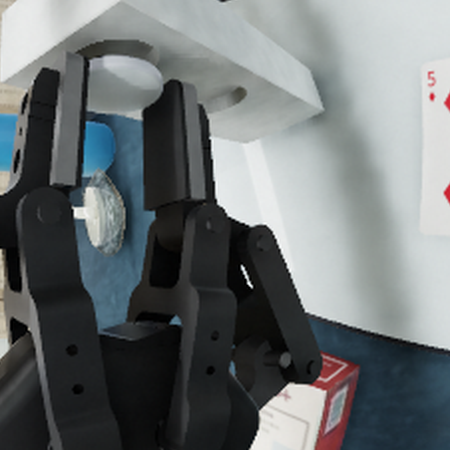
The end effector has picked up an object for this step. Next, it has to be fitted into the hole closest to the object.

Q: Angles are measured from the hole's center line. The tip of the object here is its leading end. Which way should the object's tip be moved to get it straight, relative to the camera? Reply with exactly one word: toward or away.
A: toward

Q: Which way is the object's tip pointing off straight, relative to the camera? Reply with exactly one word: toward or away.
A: away

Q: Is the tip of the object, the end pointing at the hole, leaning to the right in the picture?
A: Yes
